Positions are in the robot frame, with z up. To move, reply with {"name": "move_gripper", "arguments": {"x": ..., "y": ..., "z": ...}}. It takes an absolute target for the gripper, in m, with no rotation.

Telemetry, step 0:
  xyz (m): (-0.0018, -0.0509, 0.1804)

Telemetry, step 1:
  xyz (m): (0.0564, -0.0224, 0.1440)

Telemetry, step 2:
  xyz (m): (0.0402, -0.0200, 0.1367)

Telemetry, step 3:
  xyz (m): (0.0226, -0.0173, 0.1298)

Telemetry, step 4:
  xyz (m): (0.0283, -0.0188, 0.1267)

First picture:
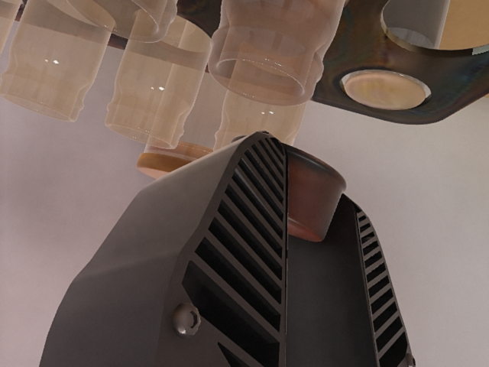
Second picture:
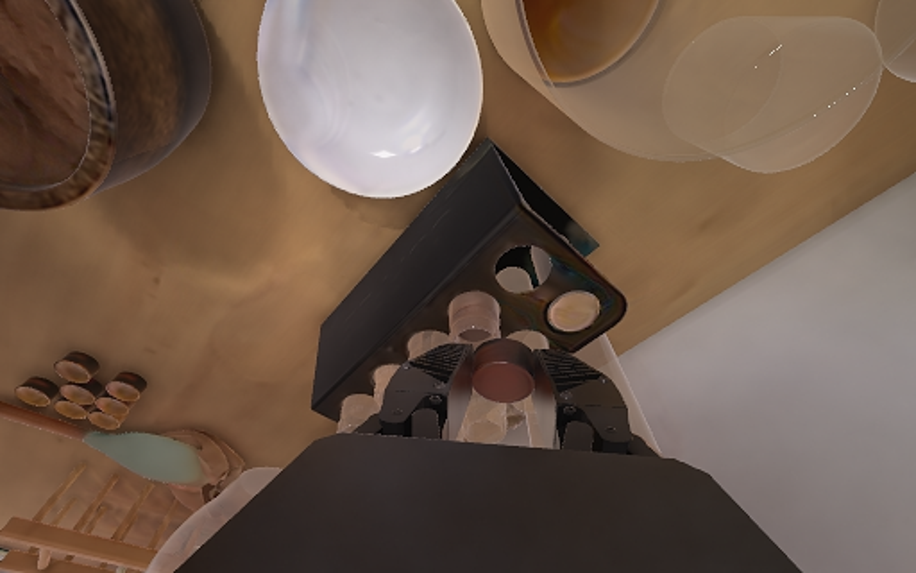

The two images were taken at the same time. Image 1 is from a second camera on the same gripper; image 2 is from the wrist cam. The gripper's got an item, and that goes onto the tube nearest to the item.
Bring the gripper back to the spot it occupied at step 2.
{"name": "move_gripper", "arguments": {"x": 0.0402, "y": -0.0200, "z": 0.1367}}
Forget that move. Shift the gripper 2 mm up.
{"name": "move_gripper", "arguments": {"x": 0.0283, "y": -0.0188, "z": 0.1287}}
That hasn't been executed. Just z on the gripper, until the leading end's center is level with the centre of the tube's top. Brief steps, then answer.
Now at (0.0283, -0.0188, 0.1267)
Move by (0.0000, 0.0000, -0.0151)
x: 0.0283 + 0.0000 = 0.0283
y: -0.0188 + 0.0000 = -0.0188
z: 0.1267 - 0.0151 = 0.1116
Final answer: {"name": "move_gripper", "arguments": {"x": 0.0283, "y": -0.0188, "z": 0.1116}}
